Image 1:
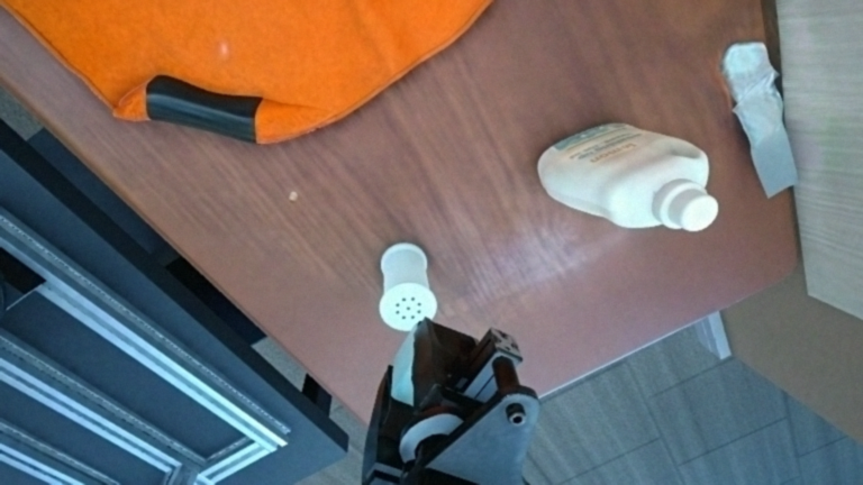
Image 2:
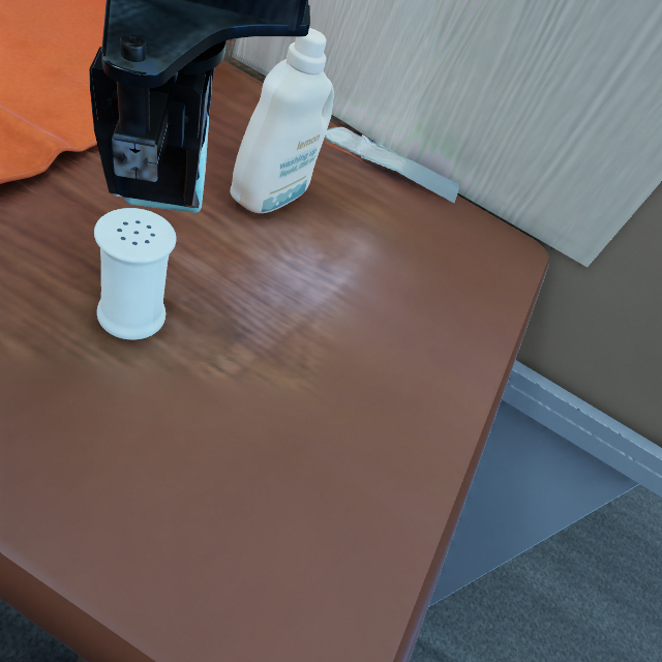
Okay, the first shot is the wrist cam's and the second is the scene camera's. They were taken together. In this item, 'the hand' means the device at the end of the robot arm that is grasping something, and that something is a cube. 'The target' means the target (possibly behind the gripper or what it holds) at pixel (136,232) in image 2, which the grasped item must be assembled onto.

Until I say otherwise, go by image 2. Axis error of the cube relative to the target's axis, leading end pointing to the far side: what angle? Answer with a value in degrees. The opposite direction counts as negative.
+1.7

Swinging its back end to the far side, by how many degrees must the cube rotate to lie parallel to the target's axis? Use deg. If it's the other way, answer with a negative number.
+1.7

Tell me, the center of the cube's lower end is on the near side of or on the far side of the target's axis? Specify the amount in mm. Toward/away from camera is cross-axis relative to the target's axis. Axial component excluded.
2.4 mm to the near side

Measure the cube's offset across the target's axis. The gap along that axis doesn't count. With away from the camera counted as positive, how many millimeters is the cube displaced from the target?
-2.4 mm

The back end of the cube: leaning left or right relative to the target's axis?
left

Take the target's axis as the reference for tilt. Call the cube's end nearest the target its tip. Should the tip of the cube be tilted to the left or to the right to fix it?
The tip should be tilted to the left.

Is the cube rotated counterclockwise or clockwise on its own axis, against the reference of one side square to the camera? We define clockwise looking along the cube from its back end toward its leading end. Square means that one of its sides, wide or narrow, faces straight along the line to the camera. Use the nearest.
clockwise

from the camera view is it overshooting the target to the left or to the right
to the right

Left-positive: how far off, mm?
-9.3 mm
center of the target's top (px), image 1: [408, 308]
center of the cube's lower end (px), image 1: [428, 349]
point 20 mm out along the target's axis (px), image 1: [410, 333]
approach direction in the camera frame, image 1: [-0.11, -0.43, 0.90]
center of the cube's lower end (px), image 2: [166, 187]
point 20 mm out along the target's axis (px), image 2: [138, 190]
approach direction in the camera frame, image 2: [-0.30, 0.62, 0.73]
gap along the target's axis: 24.9 mm
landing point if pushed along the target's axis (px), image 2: [161, 240]
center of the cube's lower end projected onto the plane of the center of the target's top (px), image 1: [423, 316]
